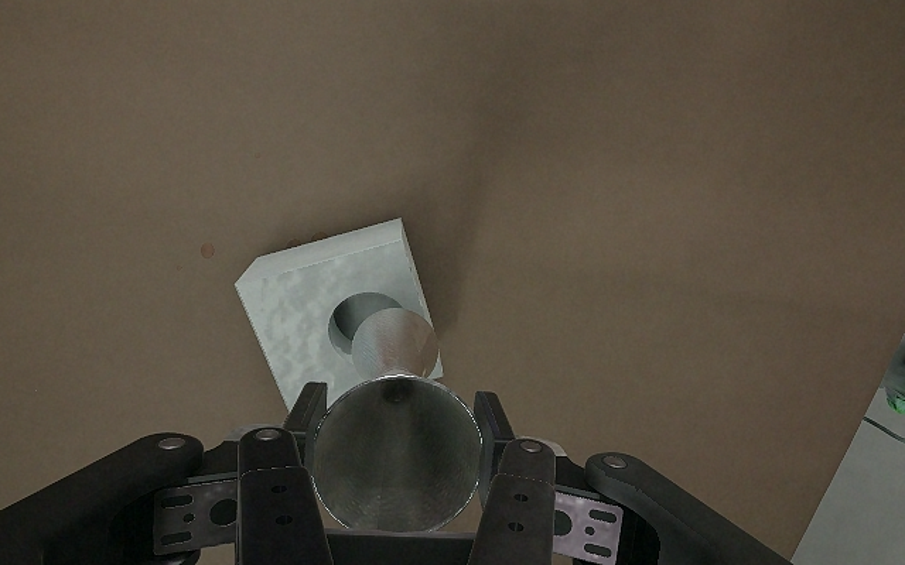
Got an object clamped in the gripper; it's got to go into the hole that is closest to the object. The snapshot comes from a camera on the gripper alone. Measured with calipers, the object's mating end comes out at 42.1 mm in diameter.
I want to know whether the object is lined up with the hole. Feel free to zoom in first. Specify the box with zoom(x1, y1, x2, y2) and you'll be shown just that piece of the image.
zoom(160, 85, 640, 565)
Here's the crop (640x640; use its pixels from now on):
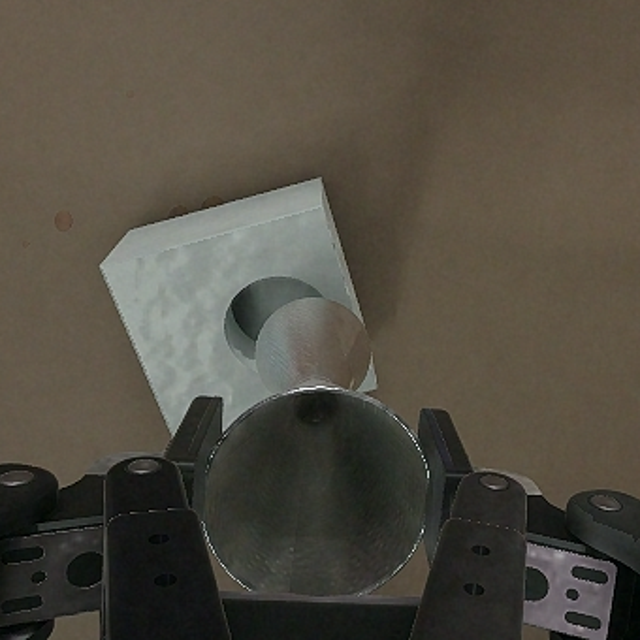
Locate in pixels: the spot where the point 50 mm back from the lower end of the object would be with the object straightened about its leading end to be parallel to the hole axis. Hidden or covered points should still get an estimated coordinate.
(314,428)
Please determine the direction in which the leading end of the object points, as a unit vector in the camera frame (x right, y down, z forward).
[-0.11, -0.13, 0.98]
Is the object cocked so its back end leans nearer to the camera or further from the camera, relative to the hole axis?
Nearer
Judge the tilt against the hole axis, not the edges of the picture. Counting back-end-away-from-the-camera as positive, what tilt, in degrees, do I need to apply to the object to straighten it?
12 degrees
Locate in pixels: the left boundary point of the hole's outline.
(224,325)
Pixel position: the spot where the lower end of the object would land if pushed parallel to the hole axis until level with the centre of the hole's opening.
(313,325)
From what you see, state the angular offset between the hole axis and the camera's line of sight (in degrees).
24°
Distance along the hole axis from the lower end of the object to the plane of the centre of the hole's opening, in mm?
25.7 mm
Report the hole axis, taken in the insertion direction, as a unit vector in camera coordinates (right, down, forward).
[-0.11, -0.33, 0.94]
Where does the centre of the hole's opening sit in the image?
(279,327)
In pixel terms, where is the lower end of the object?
(313,353)
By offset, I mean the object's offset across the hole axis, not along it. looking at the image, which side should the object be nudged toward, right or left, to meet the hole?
left
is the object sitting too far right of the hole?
yes
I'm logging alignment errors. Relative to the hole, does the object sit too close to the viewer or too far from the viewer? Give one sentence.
It sits too close to the viewer.
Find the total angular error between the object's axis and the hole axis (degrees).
12°
